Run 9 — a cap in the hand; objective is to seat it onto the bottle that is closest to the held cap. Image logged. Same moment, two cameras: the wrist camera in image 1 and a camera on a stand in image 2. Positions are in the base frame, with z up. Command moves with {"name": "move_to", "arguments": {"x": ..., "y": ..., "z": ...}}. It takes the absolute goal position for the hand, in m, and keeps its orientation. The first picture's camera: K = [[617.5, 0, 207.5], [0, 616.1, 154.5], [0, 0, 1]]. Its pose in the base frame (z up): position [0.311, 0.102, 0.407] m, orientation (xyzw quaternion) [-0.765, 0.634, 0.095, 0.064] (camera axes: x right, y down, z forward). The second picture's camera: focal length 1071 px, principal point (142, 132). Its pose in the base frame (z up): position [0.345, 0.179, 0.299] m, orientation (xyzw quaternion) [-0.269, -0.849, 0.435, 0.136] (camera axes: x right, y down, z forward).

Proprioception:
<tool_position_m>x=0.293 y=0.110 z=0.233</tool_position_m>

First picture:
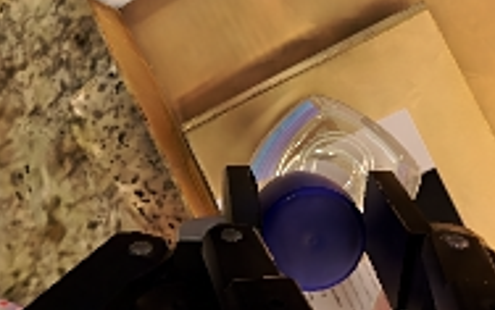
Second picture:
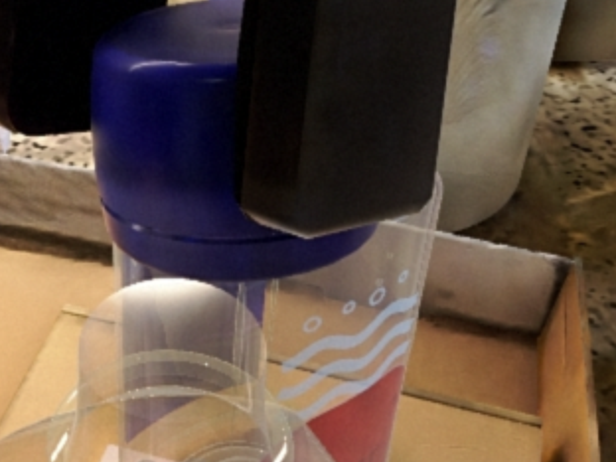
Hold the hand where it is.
{"name": "move_to", "arguments": {"x": 0.293, "y": 0.110, "z": 0.233}}

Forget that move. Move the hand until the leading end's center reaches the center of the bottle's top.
{"name": "move_to", "arguments": {"x": 0.299, "y": 0.106, "z": 0.213}}
